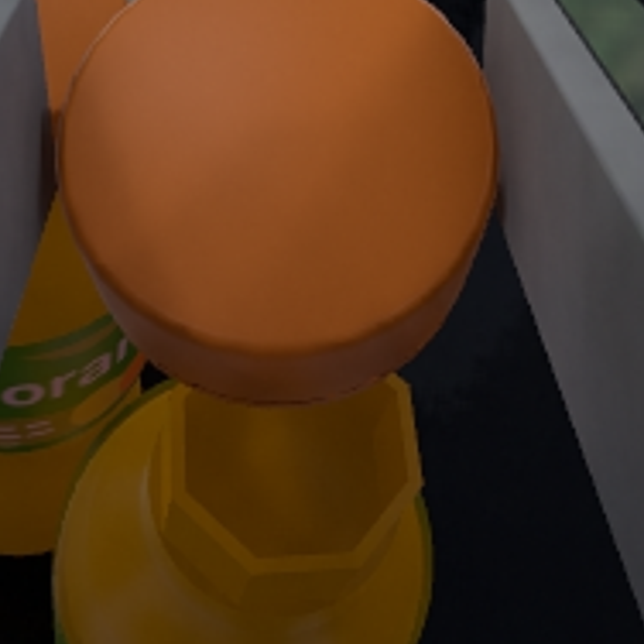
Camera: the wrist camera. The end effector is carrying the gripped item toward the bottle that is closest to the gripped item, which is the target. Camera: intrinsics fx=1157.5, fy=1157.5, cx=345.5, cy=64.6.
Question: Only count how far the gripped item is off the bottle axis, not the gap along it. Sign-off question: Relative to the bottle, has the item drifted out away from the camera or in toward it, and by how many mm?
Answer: Out away from the camera, 6.6 mm
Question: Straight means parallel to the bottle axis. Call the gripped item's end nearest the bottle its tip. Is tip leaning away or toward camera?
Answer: away
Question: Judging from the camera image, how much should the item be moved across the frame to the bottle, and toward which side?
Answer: 8.3 mm toward the right
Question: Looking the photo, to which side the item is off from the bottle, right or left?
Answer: Left
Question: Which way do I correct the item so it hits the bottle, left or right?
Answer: right
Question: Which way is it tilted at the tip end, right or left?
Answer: right
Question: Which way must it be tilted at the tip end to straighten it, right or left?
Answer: left
